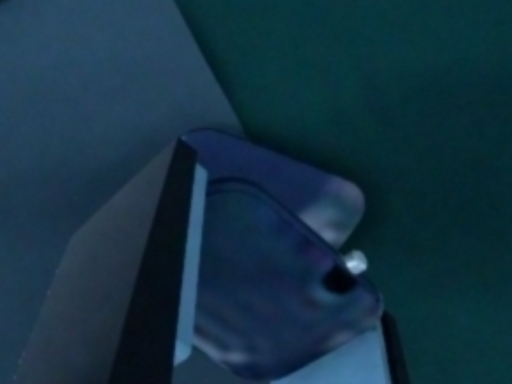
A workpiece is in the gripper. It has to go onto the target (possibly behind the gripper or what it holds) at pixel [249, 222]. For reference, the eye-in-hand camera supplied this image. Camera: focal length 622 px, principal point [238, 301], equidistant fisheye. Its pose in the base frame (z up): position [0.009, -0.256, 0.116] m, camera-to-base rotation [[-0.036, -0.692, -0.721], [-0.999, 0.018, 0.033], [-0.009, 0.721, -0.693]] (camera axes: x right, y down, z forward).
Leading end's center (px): [254, 277]
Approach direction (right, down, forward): [0.01, -0.72, 0.69]
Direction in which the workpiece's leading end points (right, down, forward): [0.02, -0.72, 0.69]
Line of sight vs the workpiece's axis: 44°
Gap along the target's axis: 28 mm
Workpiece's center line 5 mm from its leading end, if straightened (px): [254, 296]
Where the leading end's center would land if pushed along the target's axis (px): [253, 188]

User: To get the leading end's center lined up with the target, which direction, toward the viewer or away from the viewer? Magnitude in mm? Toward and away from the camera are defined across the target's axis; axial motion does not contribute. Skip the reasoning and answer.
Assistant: Away, 10 mm

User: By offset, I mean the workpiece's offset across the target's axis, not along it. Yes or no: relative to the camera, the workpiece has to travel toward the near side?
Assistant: No

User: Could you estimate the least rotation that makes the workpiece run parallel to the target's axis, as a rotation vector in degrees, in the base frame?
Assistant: [1, 0, 0]

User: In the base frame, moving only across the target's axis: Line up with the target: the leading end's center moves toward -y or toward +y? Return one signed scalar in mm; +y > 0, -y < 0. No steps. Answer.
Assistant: 1

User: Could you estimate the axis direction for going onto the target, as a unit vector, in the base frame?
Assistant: [0.00, 0.00, -1.00]

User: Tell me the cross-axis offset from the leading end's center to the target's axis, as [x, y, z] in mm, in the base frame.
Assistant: [-9.7, 1.0, 0.0]
